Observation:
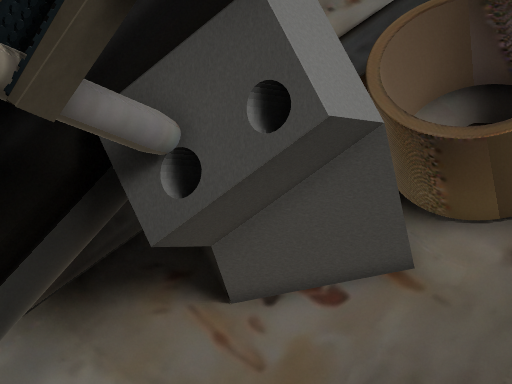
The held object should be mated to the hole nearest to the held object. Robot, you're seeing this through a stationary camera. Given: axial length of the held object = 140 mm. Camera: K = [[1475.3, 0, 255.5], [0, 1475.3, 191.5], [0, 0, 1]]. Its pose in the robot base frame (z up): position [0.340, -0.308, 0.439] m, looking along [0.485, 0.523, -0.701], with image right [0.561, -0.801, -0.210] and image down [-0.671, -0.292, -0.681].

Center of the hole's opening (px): (180,173)
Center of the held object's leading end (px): (166,137)
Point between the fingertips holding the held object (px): (8,83)
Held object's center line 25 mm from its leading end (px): (129,123)
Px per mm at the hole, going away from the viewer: 2.3
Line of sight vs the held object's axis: 32°
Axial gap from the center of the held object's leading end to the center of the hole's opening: 3.8 mm
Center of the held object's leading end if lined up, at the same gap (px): (174,173)
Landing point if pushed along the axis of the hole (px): (172,138)
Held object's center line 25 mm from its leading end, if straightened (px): (122,133)
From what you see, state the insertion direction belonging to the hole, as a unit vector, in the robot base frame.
[0.70, 0.00, -0.72]
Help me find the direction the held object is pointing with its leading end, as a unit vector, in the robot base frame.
[0.57, 0.06, -0.82]
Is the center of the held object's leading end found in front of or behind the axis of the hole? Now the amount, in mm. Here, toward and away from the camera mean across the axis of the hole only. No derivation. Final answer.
4.5 mm behind
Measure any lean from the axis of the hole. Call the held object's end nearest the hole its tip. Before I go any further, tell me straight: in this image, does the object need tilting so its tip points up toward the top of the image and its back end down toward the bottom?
Yes
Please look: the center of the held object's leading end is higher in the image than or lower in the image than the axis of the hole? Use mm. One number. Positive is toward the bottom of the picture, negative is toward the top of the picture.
-12.2
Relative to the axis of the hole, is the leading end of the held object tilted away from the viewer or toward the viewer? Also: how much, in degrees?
5° away
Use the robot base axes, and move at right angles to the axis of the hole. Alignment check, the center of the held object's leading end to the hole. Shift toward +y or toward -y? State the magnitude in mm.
7.1 mm -y
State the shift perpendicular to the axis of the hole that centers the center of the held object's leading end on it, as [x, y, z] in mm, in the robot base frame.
[-7.8, -7.1, -7.6]
